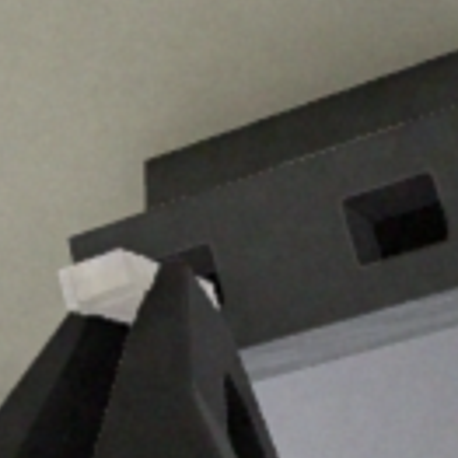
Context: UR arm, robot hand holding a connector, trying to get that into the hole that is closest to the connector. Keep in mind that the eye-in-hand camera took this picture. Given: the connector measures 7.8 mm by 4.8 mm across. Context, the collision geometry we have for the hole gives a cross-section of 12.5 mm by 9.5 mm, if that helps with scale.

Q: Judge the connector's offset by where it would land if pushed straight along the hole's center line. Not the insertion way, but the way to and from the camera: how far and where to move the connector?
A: 9 mm farther from the camera
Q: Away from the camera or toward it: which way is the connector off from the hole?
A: toward
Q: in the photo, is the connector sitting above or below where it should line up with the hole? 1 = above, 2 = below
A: 2
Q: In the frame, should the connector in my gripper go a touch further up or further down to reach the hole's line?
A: up
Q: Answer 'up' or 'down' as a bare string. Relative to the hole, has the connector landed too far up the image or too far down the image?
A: down
